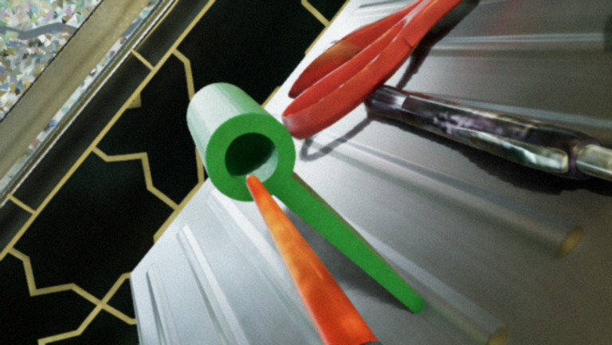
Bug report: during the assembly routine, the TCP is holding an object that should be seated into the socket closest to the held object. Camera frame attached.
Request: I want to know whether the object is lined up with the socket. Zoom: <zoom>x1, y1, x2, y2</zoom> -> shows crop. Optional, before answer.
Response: <zoom>180, 60, 360, 240</zoom>
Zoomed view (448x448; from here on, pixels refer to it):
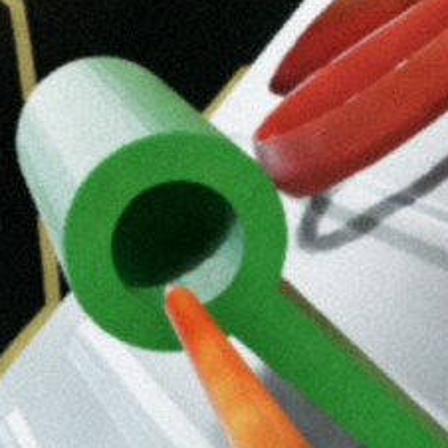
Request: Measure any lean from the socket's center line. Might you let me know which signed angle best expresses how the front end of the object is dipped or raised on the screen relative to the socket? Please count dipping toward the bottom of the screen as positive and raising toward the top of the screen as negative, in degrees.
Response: -21.3°
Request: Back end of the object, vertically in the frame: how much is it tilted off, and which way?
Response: 21.3°, down
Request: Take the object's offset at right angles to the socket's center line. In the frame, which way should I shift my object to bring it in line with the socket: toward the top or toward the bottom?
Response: top
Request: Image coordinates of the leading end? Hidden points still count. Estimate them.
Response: [166, 281]
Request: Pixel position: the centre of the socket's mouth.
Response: [178, 246]
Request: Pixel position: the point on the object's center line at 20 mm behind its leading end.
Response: [260, 433]
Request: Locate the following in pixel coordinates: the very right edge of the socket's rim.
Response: [244, 241]
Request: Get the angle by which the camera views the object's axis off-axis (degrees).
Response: 43.7°
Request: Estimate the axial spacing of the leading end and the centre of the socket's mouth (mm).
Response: 1.4 mm
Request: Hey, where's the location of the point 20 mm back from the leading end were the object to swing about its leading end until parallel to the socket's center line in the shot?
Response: [215, 357]
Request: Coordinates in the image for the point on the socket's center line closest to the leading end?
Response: [181, 250]
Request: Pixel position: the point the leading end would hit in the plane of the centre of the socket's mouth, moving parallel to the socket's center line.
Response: [164, 277]
